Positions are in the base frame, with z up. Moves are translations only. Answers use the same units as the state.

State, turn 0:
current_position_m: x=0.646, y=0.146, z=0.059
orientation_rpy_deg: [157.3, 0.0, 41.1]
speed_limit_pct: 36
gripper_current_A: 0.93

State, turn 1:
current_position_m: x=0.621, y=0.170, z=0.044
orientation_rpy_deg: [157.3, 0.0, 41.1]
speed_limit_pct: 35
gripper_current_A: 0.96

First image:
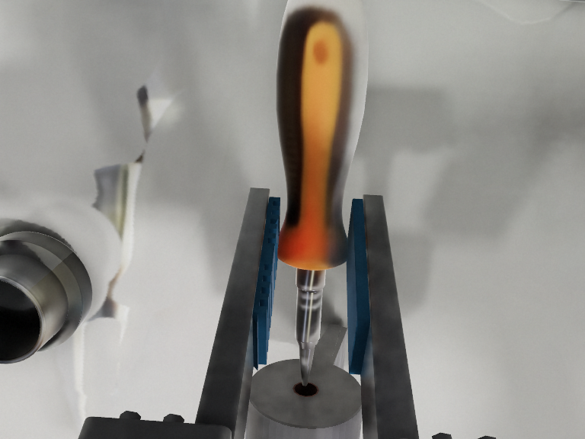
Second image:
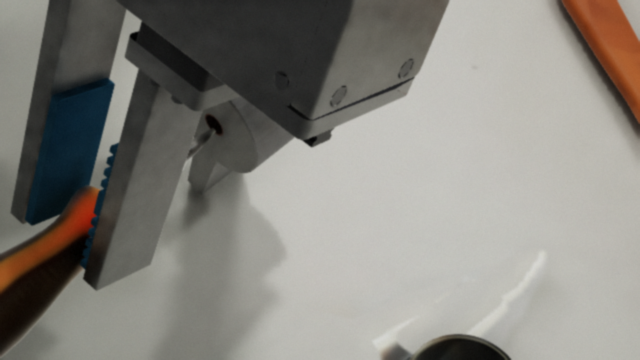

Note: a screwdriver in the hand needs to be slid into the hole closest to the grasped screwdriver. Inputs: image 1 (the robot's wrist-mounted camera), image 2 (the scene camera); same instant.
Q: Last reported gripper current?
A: 0.96 A
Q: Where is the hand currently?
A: x=0.621, y=0.170, z=0.044
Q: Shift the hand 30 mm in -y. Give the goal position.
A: x=0.621, y=0.140, z=0.044
